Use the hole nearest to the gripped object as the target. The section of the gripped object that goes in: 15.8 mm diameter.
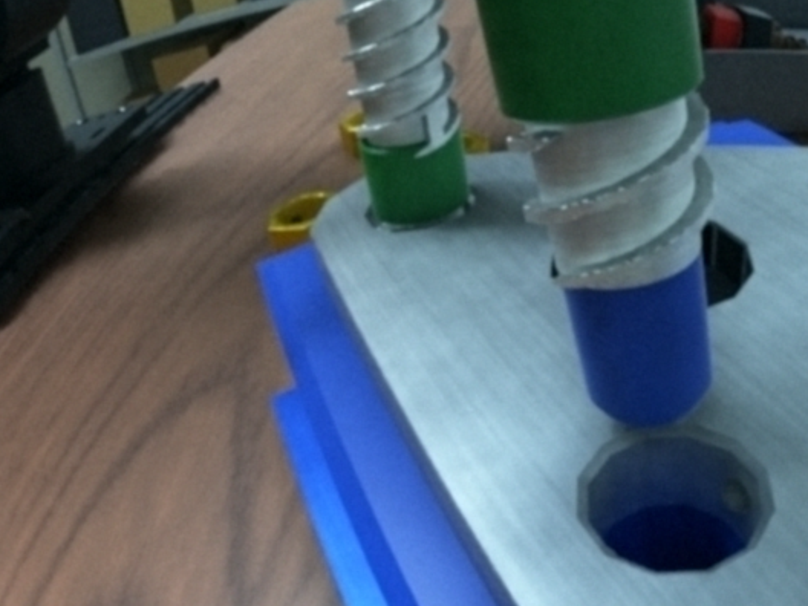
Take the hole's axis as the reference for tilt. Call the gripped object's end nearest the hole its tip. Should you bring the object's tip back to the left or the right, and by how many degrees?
The left, 7.7°
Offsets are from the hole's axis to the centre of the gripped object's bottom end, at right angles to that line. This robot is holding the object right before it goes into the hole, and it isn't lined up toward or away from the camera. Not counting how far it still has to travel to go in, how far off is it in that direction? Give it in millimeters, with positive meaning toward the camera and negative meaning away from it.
-12 mm
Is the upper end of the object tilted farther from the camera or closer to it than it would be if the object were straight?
farther
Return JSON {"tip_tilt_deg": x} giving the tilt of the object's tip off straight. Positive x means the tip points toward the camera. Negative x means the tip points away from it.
{"tip_tilt_deg": 3.5}
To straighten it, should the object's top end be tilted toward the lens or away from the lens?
Toward the lens, 3.5 degrees.
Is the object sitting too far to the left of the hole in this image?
Yes
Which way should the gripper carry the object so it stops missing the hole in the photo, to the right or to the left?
It should carry it to the right.
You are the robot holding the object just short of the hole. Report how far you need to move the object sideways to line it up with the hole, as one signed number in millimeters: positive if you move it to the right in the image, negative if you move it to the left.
+3 mm
